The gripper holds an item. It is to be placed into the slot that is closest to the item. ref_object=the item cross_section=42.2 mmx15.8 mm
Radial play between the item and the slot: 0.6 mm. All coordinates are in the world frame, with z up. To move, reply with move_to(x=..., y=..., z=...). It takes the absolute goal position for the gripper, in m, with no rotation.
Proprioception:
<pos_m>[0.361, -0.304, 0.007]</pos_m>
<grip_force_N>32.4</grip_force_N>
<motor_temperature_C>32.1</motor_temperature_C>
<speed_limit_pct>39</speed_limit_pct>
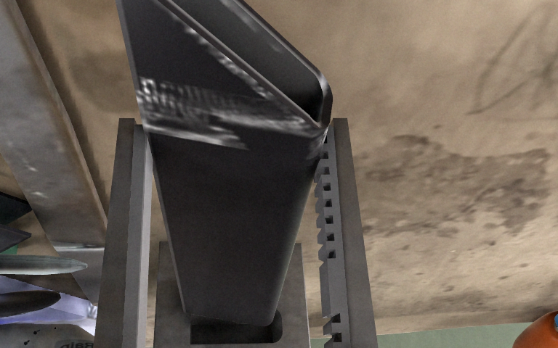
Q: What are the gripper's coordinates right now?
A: [0.361, -0.304, 0.007]
